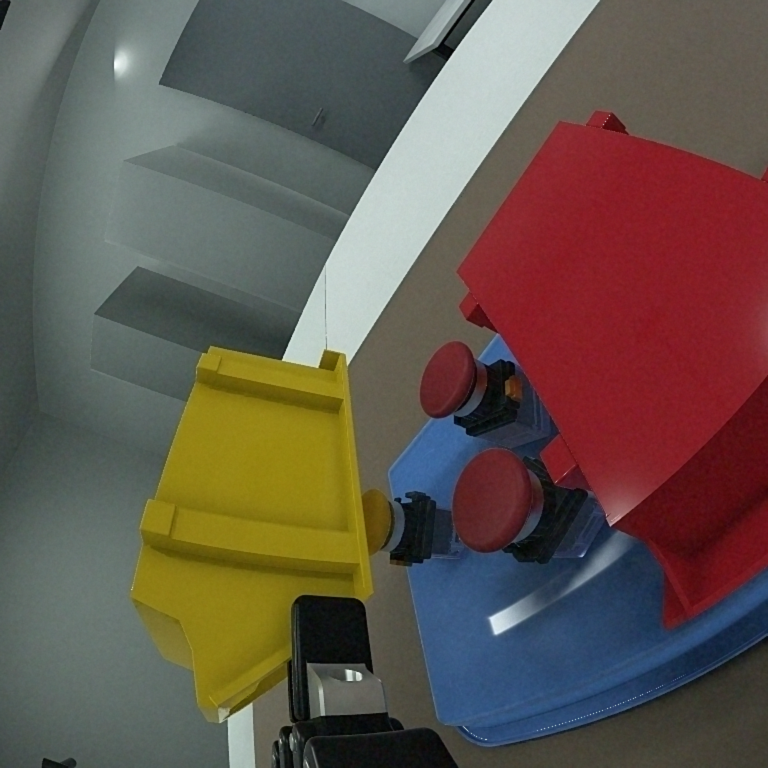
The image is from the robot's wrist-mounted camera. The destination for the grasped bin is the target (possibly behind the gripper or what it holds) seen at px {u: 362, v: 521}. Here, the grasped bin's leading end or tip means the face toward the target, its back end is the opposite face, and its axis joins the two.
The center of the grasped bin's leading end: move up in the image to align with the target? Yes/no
no
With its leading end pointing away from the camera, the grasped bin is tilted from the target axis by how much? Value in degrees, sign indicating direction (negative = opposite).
-7.8
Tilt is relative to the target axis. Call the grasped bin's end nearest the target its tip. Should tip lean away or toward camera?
away
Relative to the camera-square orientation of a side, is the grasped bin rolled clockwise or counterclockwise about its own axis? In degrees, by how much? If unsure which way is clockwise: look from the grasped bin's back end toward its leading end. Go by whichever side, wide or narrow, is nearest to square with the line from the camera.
counterclockwise, 35.3°
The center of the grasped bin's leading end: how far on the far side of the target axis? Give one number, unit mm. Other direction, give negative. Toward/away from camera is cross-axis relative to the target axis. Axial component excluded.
-2
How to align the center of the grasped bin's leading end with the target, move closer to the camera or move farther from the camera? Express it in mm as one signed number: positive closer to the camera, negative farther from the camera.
-2
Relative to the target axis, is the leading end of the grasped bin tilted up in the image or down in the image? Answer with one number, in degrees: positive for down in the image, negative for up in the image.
-4.3
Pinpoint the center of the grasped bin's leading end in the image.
(324, 511)
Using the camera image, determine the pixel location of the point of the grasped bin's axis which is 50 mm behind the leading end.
(230, 496)
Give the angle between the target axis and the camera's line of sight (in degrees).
63.8°
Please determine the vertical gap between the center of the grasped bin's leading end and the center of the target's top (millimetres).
24 mm
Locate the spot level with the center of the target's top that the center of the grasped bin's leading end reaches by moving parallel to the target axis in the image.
(364, 518)
